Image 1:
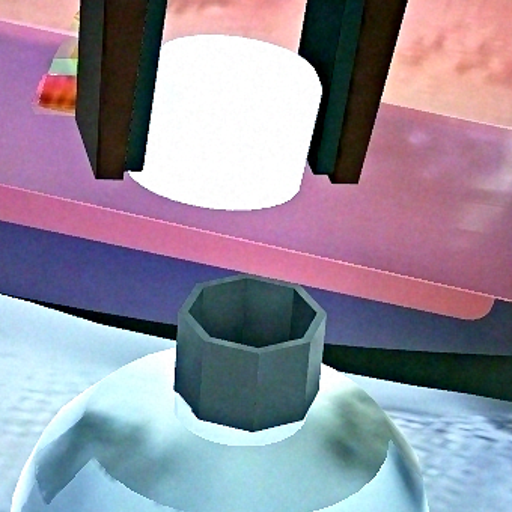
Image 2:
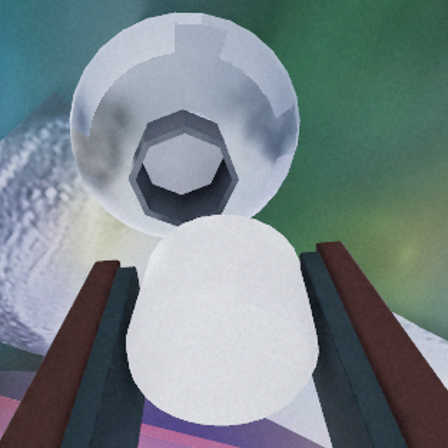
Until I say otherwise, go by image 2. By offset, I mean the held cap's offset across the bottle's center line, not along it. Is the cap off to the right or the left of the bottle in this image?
The right
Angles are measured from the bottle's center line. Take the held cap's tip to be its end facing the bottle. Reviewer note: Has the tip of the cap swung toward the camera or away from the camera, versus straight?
The tip has swung 5° toward the camera.
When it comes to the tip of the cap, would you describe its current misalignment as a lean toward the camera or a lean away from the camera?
Toward
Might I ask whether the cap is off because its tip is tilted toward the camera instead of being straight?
Yes
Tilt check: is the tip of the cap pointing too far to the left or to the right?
right
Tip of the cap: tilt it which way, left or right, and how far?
5° to the left
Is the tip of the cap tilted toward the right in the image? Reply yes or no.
yes
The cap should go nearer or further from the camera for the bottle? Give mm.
Nearer, 12.6 mm.
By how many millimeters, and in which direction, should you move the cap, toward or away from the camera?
12.6 mm toward the camera
